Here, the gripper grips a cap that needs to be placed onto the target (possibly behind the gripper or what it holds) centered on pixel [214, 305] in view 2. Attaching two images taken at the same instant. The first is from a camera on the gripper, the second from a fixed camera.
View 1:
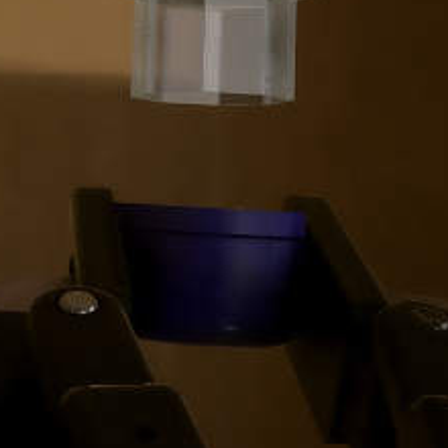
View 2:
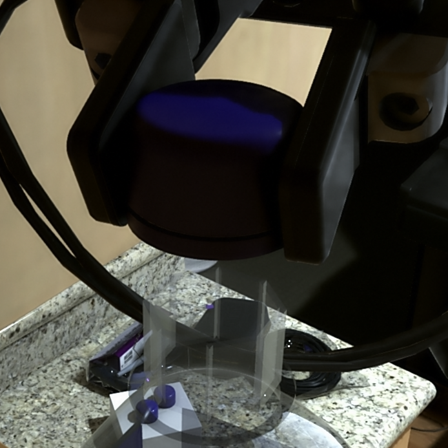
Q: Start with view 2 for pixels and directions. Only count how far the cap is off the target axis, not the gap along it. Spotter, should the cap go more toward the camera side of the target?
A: Yes
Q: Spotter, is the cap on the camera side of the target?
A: No
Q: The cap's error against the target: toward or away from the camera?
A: Away
